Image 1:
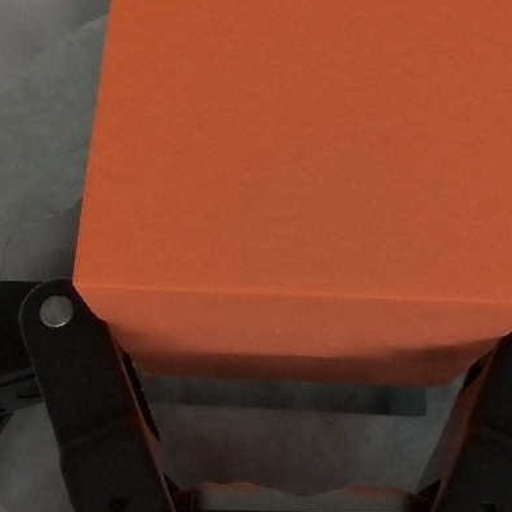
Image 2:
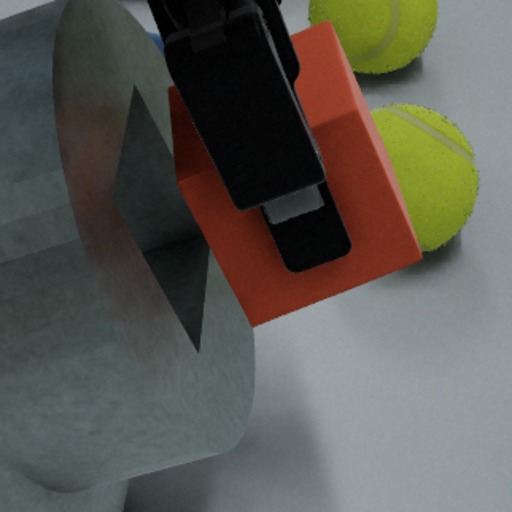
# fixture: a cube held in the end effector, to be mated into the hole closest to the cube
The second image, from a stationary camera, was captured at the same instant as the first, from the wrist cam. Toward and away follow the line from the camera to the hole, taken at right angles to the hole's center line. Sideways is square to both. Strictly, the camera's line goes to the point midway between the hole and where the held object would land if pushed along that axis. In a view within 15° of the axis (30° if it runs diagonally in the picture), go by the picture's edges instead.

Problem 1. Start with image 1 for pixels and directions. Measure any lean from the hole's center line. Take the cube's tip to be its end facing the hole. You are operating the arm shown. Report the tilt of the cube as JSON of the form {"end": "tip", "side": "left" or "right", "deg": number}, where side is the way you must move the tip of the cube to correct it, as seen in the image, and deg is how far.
{"end": "tip", "side": "left", "deg": 8}
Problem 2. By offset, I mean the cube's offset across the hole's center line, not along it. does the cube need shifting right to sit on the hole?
no
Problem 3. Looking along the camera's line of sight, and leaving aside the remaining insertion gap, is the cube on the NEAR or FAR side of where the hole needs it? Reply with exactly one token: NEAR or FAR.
FAR
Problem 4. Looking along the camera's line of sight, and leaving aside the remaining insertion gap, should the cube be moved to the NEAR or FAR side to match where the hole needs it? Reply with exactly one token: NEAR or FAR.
NEAR
